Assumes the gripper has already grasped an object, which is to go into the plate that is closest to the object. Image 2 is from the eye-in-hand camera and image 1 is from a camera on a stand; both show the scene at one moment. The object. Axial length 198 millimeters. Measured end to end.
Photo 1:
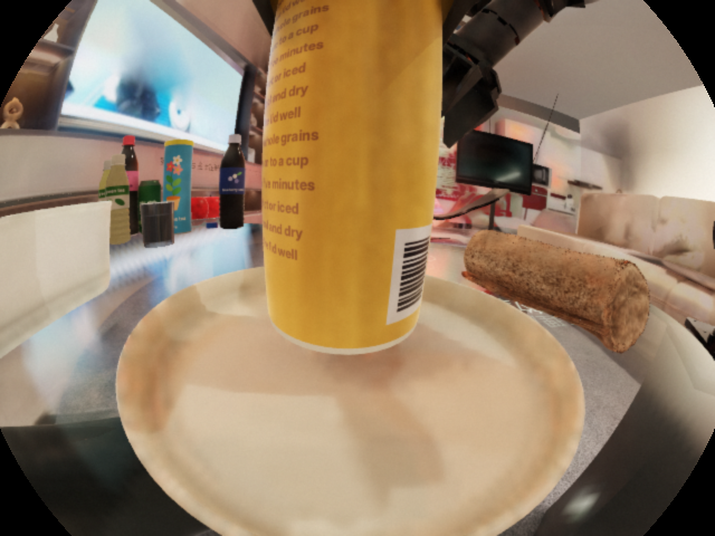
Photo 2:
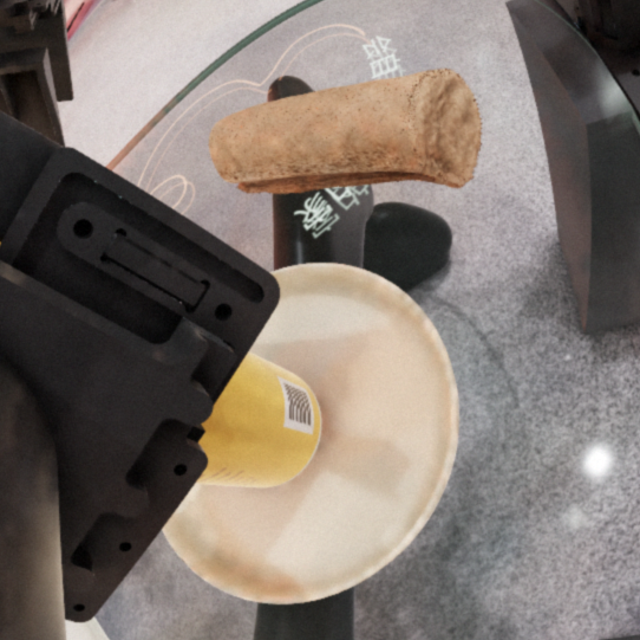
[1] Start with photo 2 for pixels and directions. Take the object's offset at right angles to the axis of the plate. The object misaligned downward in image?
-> Yes

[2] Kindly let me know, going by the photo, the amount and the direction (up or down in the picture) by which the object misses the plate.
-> Down, 3 mm

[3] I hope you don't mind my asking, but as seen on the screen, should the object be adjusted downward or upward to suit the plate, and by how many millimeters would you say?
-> Upward, 3 mm

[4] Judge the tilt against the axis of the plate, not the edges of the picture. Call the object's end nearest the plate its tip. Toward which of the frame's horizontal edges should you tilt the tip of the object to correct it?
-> Toward the bottom edge

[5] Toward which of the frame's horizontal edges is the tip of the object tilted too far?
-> Toward the top edge

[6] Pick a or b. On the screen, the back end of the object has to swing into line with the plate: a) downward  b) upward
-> b

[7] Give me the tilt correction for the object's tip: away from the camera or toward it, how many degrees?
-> Toward the camera, 5°

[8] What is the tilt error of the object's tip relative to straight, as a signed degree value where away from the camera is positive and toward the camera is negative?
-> +5°

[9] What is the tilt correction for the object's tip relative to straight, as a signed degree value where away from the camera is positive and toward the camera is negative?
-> -5°
